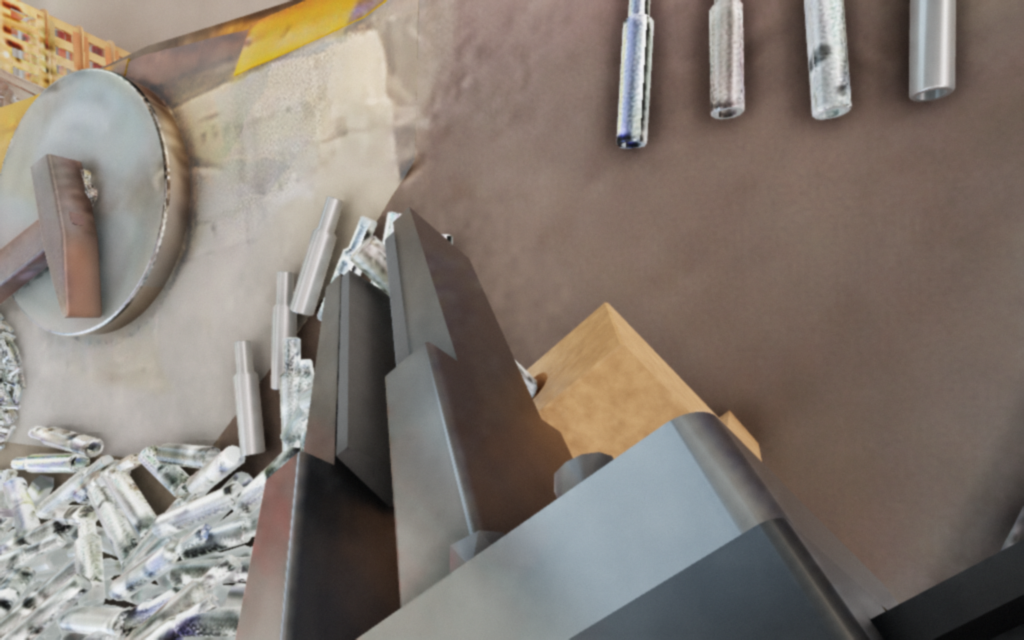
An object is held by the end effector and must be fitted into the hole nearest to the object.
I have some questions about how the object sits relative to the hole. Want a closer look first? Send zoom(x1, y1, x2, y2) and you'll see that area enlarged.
zoom(490, 340, 590, 440)
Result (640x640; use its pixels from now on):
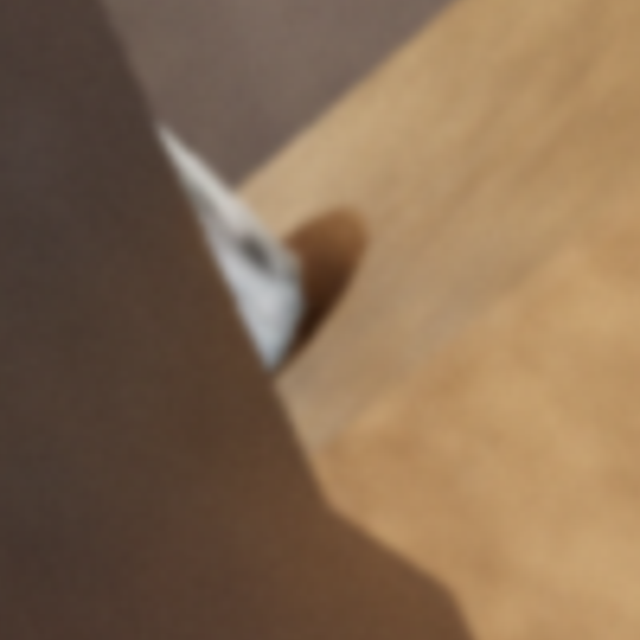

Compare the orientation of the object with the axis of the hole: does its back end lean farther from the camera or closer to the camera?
closer

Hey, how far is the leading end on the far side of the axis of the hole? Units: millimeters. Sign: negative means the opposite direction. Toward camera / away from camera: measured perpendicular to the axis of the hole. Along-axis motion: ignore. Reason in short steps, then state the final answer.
Leading end at (203, 369), hole at (257, 323)
Gap along the axis ≈ 1.2 mm
Pushed straight in, it lands at (229, 393)
Its miss has a component of 27.6 px closer to the camera
Scale that way ≈ 10.41 px/mm
Offset = 27.6 / 10.41 = 2.7 mm
So: -2.7
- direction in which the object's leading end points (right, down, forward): [0.67, 0.67, 0.31]
